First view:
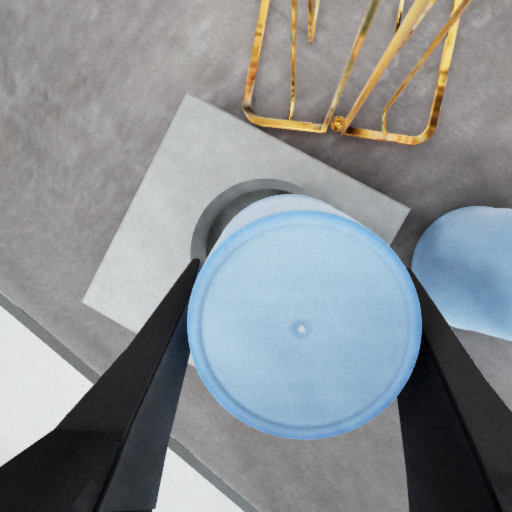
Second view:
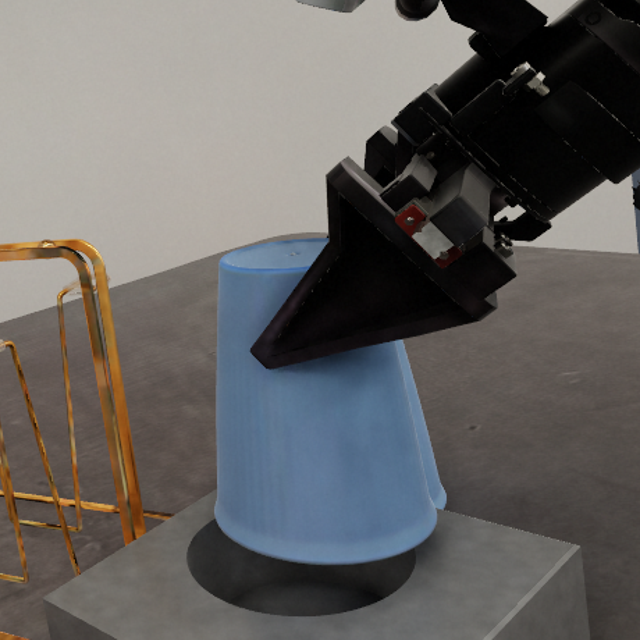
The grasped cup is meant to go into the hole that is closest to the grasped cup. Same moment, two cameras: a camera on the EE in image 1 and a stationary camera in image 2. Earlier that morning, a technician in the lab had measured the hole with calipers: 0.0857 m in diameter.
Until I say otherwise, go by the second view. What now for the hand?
Tilt the grasped cup's tail end 2° left, pivoting on its leading end. Move the grasped cup 0.0117 m left and 0.0122 m to the near side. Then guide it straight in.
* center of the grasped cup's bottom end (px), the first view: [288, 272]
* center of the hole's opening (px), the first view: [264, 254]
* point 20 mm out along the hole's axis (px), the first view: [261, 256]
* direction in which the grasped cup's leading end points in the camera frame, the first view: [0.06, -0.08, 1.00]
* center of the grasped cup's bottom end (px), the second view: [321, 511]
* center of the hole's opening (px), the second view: [296, 551]
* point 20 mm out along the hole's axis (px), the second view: [288, 504]
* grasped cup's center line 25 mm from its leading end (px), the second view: [314, 453]
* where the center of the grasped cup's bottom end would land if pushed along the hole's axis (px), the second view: [324, 533]
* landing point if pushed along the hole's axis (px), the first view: [288, 271]
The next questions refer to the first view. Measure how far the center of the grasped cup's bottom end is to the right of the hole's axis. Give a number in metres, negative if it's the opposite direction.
0.0140
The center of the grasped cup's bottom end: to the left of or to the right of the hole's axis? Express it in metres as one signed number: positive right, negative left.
0.0140
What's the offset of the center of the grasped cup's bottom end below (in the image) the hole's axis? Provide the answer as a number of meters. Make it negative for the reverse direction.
0.0095
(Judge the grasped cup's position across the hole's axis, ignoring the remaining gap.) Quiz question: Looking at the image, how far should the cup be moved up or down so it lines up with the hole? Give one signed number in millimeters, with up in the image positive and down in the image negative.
+9.5 mm
